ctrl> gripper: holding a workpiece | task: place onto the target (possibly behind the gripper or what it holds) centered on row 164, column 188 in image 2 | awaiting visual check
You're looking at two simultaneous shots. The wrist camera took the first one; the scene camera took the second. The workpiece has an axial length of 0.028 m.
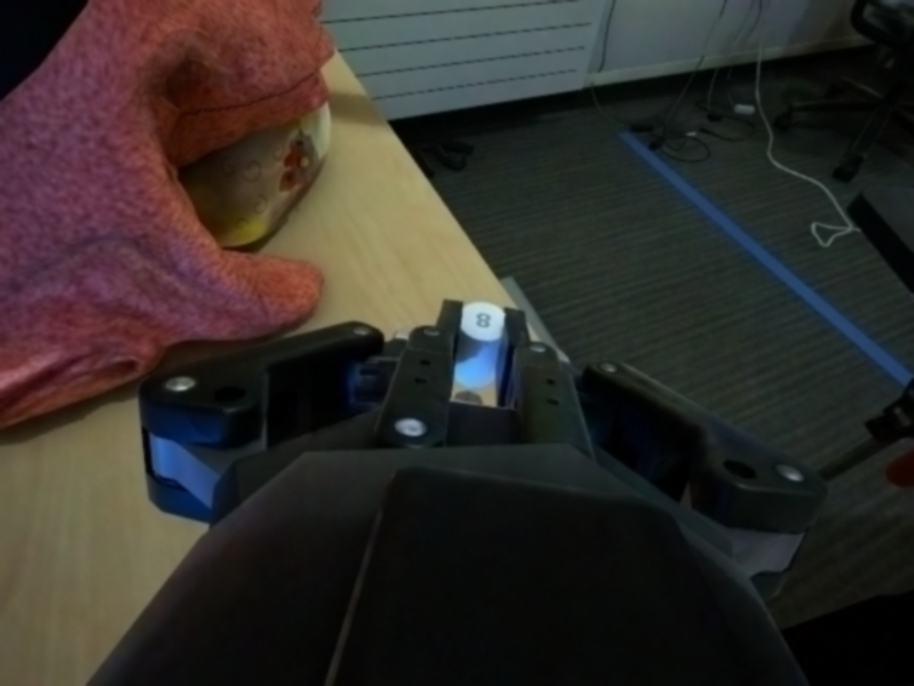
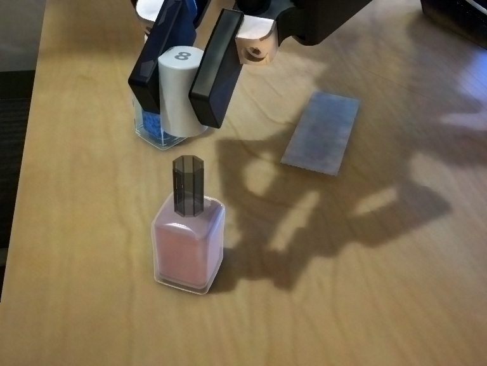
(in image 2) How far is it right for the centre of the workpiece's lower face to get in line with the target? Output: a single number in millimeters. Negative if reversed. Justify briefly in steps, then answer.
Lower end at (184, 124), target at (188, 164)
Gap along the axis ≈ 21.5 mm
Pushed straight on, it lands at (185, 168)
Its miss has a component of 2.9 px left
Scale that way ≈ 2.49 px/mm
Offset = 2.9 / 2.49 = 1.2 mm
Answer: +1.2
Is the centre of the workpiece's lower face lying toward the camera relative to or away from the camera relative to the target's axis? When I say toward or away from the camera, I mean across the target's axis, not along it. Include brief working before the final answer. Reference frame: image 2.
Image 2: lower end at (184, 124), target at (188, 164)
Image 1: lower end at (473, 367), target at (467, 404)
Let g be the gap along the axis, d the offset away from image 2's camera, and s the offset to the right in image 2
s ≈ -1.2 mm
In image 2 it looks 15.1 mm out along the axis: 0.78 g + 0.62 d = 15.1
In image 1 it looks 13.9 mm out along the axis: 0.53 g - 0.76 d - 0.39 s = 13.9
Solving: g = 21.5 mm, d = -2.7 mm
Answer: Toward
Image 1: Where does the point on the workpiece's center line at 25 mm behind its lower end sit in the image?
(482, 325)
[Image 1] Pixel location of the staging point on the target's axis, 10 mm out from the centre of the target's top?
(469, 390)
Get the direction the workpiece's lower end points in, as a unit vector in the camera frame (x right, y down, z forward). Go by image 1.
[-0.09, 0.61, 0.79]
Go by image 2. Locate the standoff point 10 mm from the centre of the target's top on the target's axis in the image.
(188, 144)
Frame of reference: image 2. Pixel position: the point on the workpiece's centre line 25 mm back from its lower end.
(183, 62)
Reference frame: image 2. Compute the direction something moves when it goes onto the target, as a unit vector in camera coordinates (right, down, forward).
[-0.06, 0.76, 0.65]
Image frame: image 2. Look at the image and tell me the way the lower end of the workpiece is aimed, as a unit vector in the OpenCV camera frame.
[-0.05, 0.77, 0.63]
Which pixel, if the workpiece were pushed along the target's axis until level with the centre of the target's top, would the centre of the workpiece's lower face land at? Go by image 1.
(468, 398)
